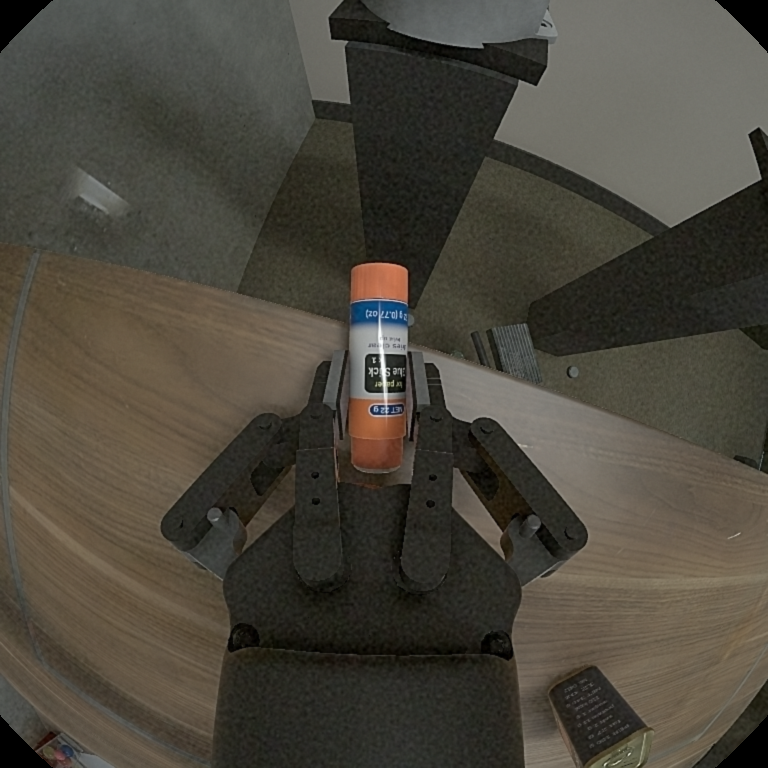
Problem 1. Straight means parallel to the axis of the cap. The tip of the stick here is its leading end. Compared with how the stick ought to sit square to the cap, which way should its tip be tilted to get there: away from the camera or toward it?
Toward it
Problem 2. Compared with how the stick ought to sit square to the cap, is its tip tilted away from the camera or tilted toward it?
Away from the camera
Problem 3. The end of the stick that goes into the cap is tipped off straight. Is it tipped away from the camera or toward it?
away
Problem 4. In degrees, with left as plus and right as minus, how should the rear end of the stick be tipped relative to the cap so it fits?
-11°
